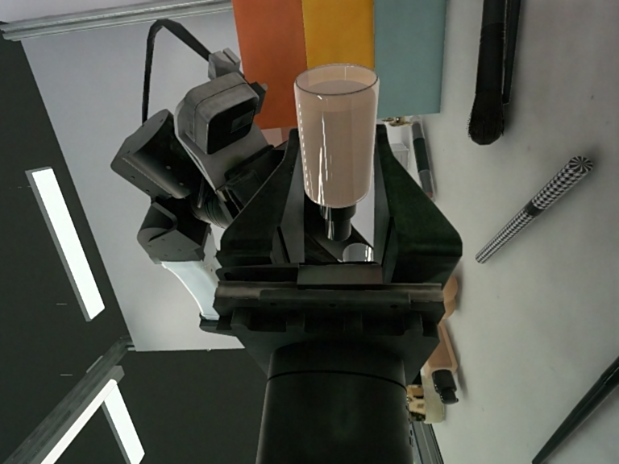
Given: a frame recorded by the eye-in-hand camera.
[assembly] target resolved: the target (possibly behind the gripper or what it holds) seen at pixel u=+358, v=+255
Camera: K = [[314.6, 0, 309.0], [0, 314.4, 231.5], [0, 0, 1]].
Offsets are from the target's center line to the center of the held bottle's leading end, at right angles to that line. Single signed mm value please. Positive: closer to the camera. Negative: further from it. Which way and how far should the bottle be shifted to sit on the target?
-3
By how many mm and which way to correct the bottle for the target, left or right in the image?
15 mm right
